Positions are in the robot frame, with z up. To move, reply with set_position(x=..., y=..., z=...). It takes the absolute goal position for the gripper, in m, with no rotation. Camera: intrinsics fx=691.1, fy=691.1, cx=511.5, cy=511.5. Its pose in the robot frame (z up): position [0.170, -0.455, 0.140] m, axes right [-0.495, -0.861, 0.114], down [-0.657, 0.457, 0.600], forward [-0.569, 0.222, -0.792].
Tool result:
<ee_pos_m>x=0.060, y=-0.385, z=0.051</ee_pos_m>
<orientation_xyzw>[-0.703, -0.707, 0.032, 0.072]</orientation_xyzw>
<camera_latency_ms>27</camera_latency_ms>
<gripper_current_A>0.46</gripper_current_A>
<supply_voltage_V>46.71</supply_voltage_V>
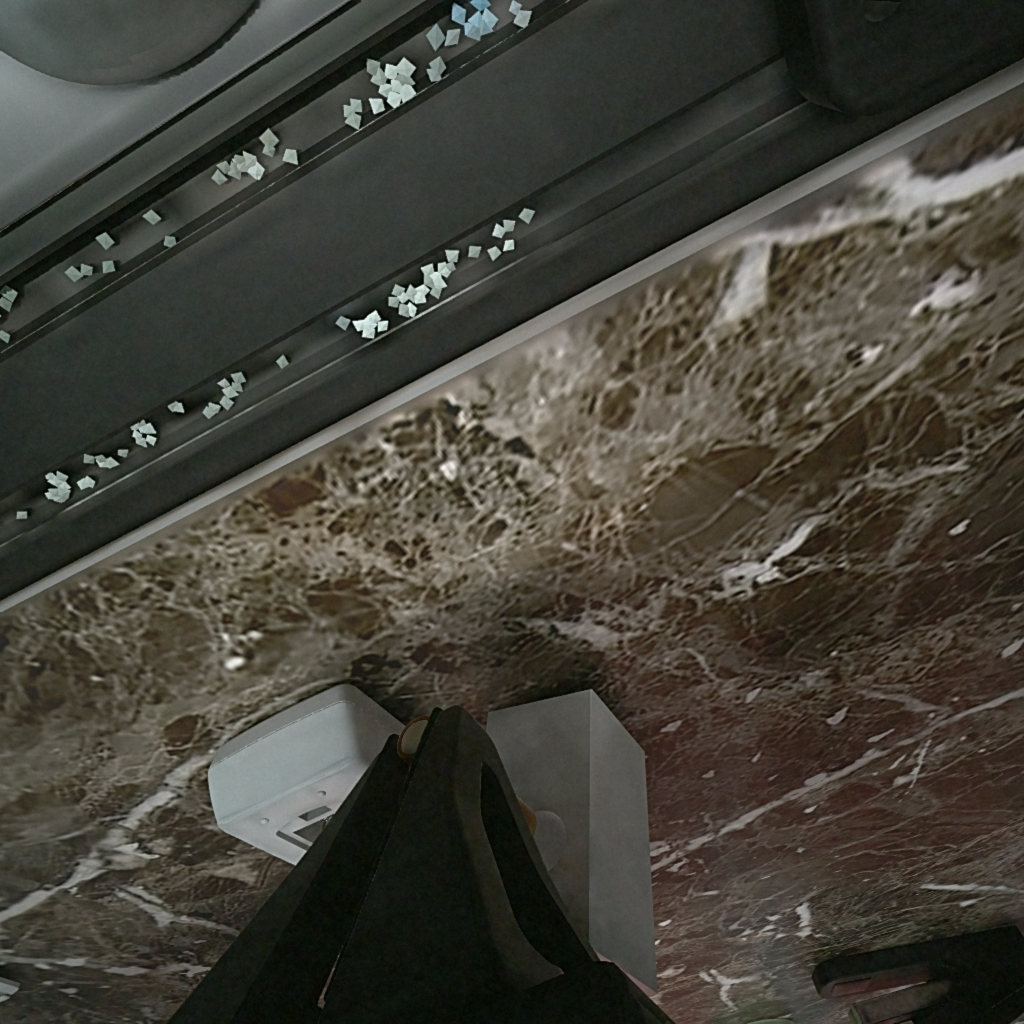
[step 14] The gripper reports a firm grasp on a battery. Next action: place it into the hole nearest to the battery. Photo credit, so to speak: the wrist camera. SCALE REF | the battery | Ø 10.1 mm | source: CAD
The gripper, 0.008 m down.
set_position(x=0.060, y=-0.385, z=0.043)
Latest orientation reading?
[-0.703, -0.707, 0.032, 0.072]
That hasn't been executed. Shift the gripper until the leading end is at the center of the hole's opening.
set_position(x=0.058, y=-0.388, z=0.054)
